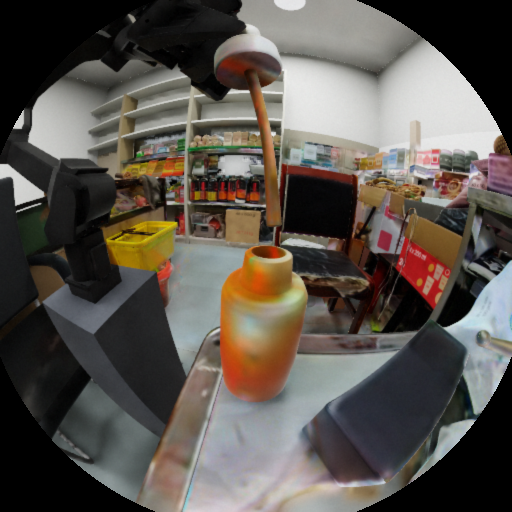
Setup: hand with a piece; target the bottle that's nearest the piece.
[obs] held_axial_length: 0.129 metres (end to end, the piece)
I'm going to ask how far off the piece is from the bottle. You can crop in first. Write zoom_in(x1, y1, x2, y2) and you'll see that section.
zoom_in(210, 120, 350, 260)
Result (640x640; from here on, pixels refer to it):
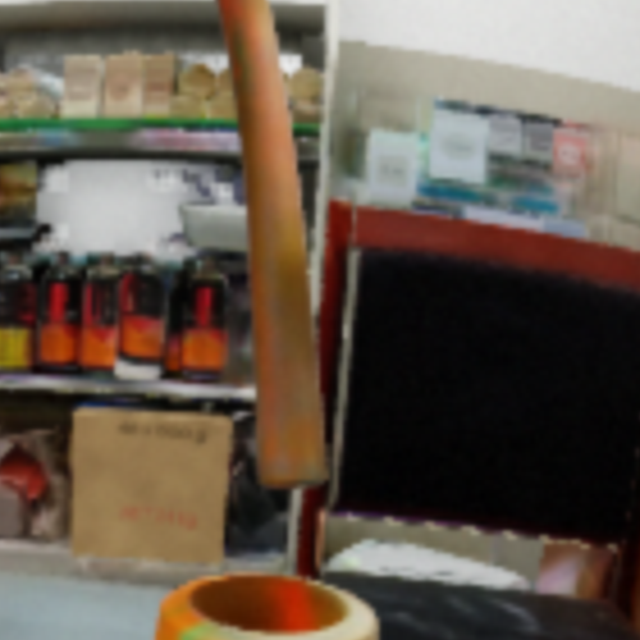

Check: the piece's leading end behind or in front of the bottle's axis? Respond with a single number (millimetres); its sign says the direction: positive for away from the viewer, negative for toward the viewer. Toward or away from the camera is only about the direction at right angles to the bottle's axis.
8.2

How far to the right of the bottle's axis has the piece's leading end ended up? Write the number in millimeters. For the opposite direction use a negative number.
1.4

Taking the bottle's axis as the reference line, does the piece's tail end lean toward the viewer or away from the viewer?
away

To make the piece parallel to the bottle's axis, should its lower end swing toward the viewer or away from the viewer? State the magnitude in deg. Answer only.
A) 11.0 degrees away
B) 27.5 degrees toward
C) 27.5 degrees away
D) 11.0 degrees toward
A
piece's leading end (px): x=294, y=489
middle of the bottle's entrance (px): x=269, y=603
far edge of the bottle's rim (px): x=272, y=576
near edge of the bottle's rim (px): x=265, y=634
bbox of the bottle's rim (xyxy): [192, 576, 346, 634]
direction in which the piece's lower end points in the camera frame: [0.12, 0.97, 0.19]
